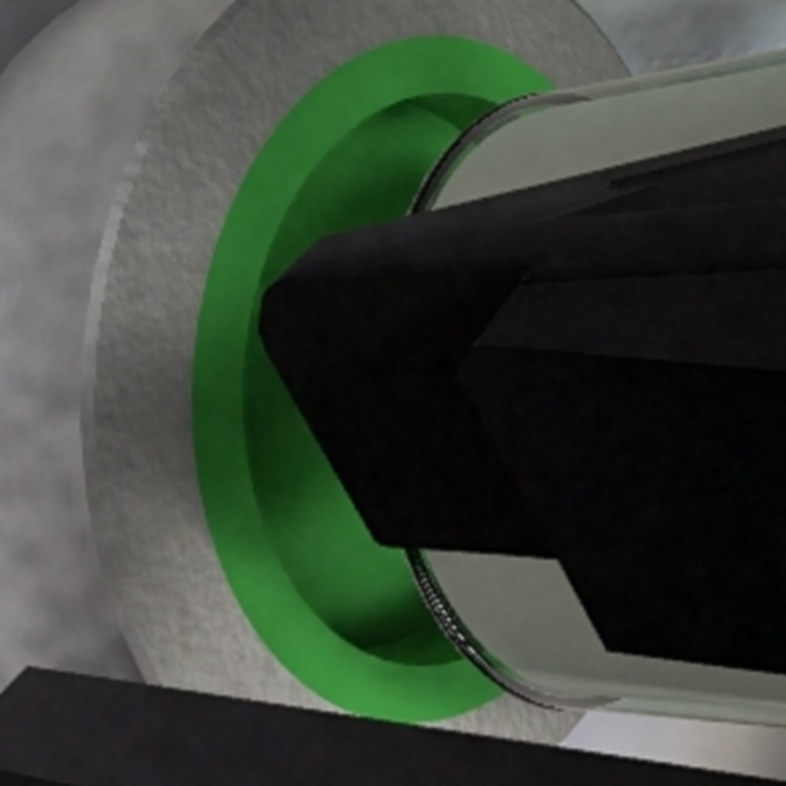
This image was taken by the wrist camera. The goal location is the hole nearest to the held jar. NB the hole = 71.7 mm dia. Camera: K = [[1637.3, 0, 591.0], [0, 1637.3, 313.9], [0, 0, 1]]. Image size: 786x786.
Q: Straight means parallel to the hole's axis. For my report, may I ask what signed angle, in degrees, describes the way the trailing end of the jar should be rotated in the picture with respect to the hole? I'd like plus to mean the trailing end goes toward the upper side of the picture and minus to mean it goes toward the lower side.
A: -5.7°
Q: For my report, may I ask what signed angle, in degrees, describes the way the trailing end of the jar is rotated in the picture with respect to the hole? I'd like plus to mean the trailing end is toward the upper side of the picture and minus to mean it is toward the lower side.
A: +5.7°
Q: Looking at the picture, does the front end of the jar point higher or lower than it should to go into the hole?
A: lower
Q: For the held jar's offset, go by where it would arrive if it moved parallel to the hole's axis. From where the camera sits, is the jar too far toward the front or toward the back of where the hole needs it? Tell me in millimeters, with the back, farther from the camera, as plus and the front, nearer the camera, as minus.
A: -5 mm
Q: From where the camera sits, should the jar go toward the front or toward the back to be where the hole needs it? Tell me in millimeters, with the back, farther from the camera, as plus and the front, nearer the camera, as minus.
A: +5 mm
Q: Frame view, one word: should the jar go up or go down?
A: up
